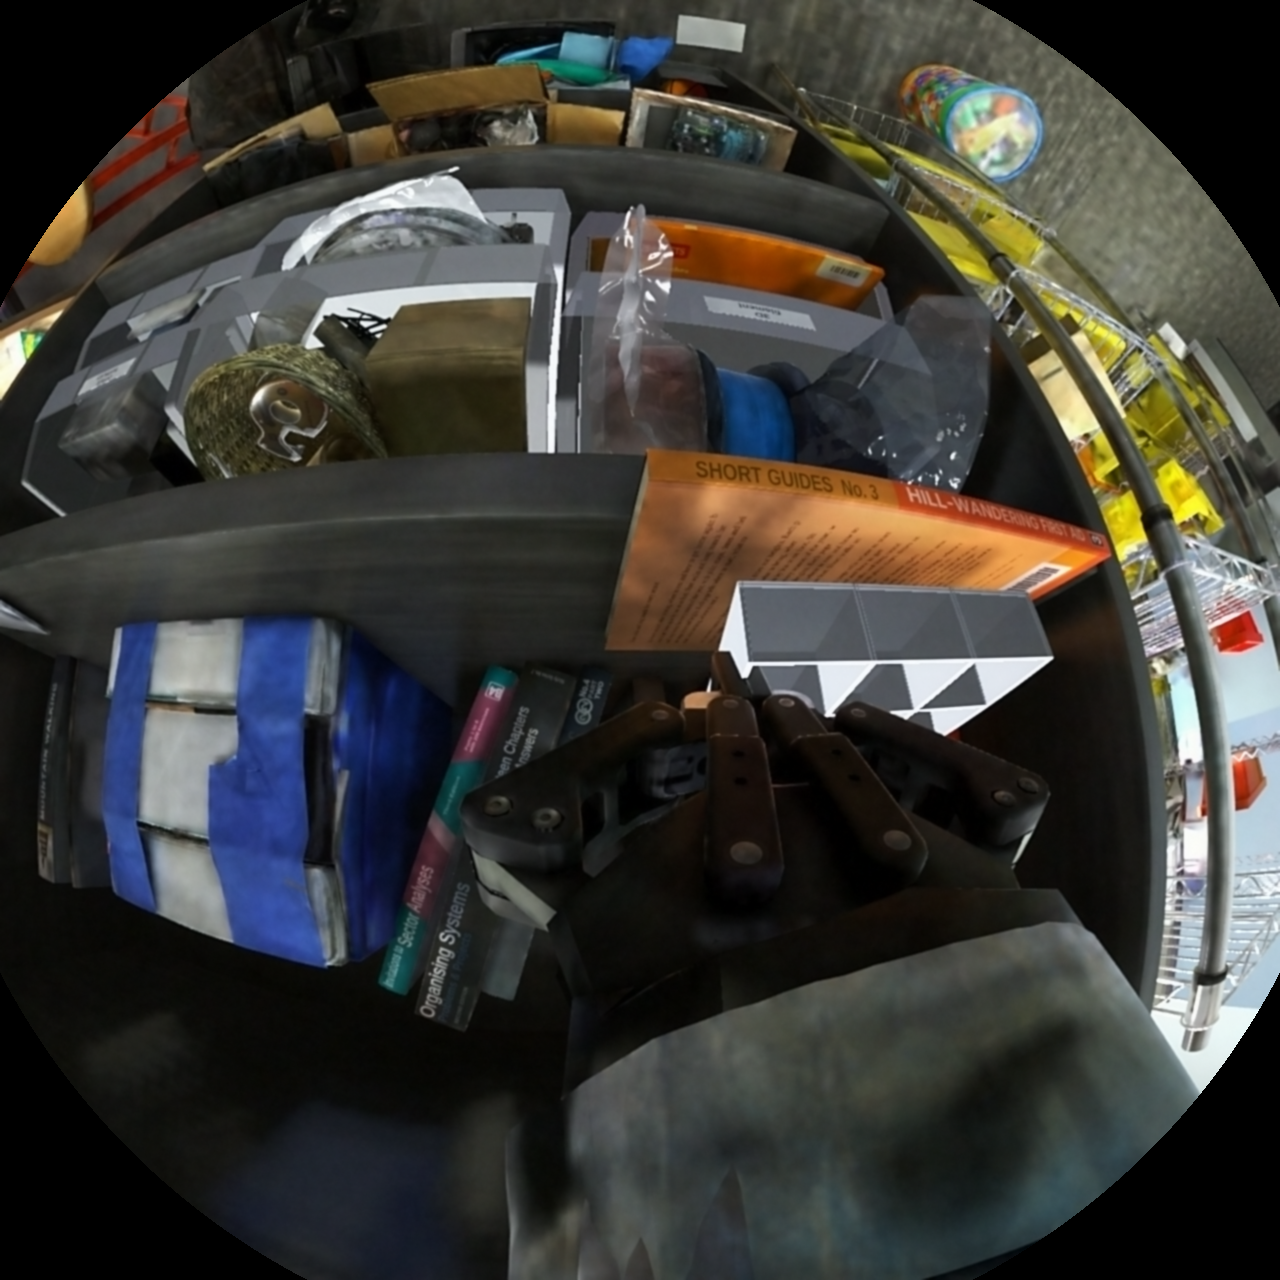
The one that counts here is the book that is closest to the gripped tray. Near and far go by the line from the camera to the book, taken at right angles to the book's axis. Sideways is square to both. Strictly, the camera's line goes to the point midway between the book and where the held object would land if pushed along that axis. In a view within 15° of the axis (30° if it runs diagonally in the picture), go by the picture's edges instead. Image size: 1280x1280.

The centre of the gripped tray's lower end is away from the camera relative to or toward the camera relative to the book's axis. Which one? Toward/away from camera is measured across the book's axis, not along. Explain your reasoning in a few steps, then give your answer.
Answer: Leading end at [859, 648], book at [864, 602]
Gap along the axis ≈ 22.0 mm
Pushed straight on, it lands at [849, 597]
Its miss has a component of 7.5 px toward the camera
Scale that way ≈ 0.79 px/mm
Offset = 7.5 / 0.79 = 9.5 mm
Final answer: Toward
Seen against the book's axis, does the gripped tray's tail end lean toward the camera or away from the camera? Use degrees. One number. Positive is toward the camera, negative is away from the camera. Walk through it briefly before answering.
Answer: If it were straight, the gripped tray would be seen about 76° from end-on
It's seen about 65° from end-on
Its tail end leans 76 - 65 = 11° toward the camera, so its leading end points away from the camera
Final answer: 11
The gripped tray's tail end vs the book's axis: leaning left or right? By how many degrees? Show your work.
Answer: Leading end at [859, 648]
20 mm back along its center line: [868, 693]
If it were straight, that would be at [866, 696]
The difference has a component of 2.2 px right
At about 2.49 px/mm, that's 2.2 / 2.49 = 0.9 mm
Its tail end leans asin(0.9 / 20) = 3° that way, so its leading end points left
Final answer: 3° right
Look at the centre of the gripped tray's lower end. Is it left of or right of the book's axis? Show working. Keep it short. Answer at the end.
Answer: Leading end at [859, 648], book at [864, 602]
Gap along the axis ≈ 22.0 mm
Pushed straight on, it lands at [849, 597]
Its miss has a component of 13.3 px left
Scale that way ≈ 2.28 px/mm
Offset = 13.3 / 2.28 = 5.8 mm
Final answer: Left
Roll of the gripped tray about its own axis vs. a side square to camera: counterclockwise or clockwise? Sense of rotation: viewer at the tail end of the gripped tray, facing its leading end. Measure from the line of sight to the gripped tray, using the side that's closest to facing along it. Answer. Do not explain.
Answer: Clockwise
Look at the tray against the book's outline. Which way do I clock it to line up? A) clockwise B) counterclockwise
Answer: A
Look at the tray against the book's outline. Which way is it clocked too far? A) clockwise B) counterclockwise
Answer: B
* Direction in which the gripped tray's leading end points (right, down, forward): [0.00, -0.88, 0.48]
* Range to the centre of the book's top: 22.2 cm
